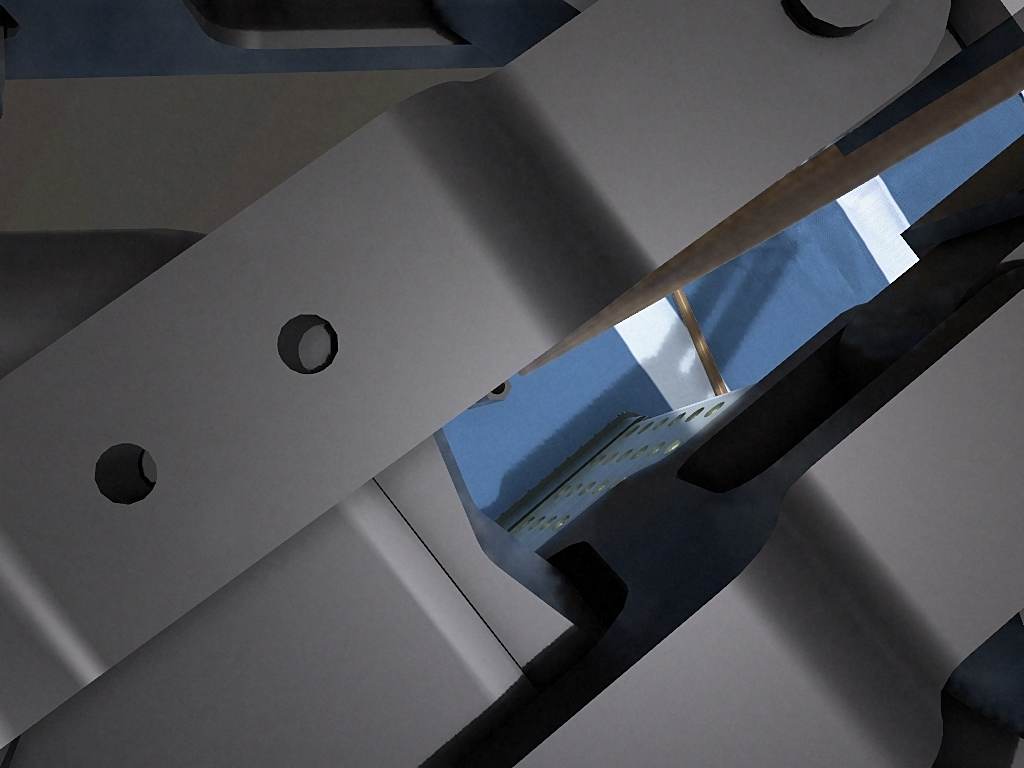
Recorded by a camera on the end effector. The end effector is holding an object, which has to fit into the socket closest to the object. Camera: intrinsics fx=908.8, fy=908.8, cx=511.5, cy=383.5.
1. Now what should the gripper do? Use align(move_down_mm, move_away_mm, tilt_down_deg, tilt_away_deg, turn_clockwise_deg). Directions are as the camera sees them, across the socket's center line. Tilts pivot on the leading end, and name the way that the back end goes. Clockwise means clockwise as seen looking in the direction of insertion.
align(1.9, 0.4, 4, 2, 0)
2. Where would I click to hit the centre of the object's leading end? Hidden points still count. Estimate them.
[521, 371]
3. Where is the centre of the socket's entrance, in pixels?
[496, 386]
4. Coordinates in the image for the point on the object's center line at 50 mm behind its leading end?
[563, 344]
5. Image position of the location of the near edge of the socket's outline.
[488, 388]
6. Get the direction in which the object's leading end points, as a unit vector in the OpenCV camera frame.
[-0.22, 0.14, 0.97]
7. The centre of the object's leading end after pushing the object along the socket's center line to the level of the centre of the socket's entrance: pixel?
[494, 381]
